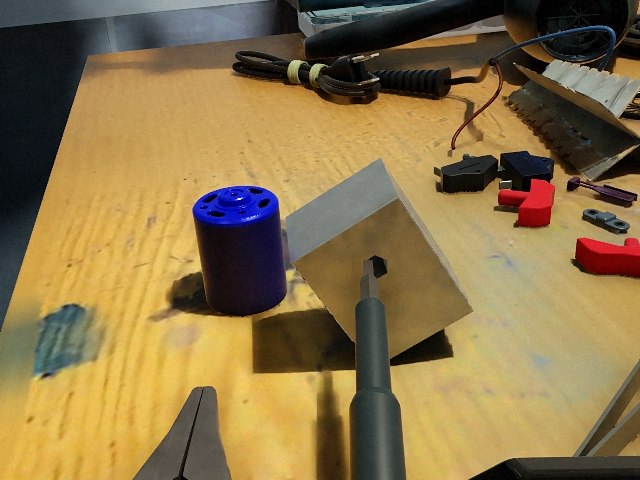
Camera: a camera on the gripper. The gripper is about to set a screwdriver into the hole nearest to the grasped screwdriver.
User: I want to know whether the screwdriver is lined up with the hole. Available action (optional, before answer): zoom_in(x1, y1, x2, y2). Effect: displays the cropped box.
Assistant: zoom_in(300, 230, 440, 370)
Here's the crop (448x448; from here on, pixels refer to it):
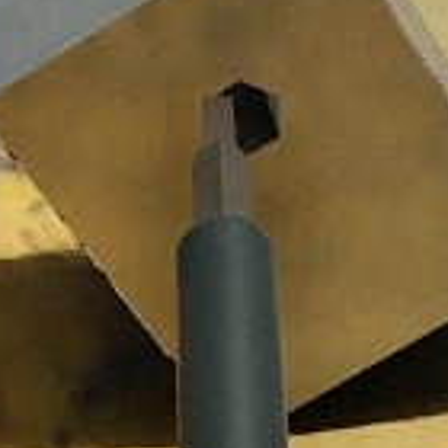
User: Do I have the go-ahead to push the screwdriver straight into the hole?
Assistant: No. Tilt the screwdriver's tail end 9° right and 7° towards the camera, pivoting on its leading end. Move the screwdriver 1.4 mm right and 3.8 mm away from the camera. Then push it straight in.
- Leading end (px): [217, 98]
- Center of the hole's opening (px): [241, 119]
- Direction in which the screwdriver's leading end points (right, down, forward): [0.02, -0.60, 0.80]
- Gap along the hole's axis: 2.2 mm
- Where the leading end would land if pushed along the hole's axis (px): [213, 85]
